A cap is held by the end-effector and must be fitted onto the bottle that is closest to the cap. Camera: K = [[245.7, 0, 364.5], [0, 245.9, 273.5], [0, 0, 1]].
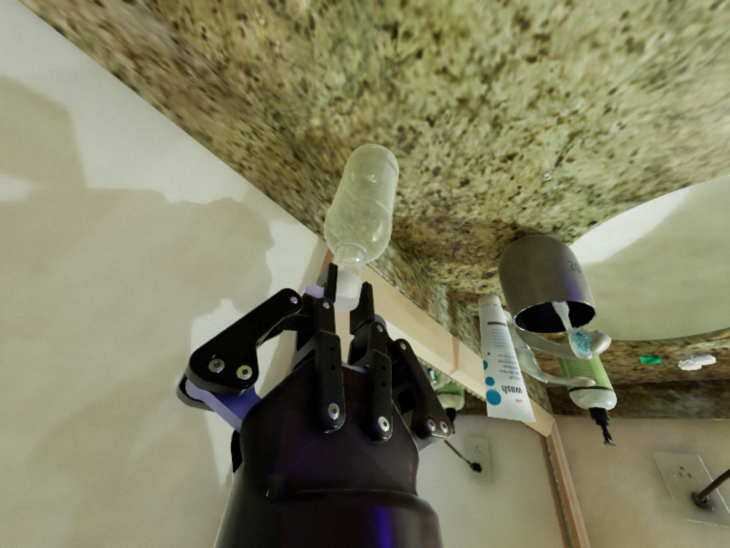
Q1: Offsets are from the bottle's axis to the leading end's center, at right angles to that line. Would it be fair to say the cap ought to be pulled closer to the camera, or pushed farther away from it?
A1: pulled
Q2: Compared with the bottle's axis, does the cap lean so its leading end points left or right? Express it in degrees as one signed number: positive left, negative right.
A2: 1
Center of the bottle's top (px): [347, 271]
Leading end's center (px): [344, 281]
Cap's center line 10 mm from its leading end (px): [341, 292]
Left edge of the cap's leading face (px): [326, 277]
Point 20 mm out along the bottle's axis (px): [342, 293]
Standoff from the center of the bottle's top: 8 mm
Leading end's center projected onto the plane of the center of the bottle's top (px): [346, 274]
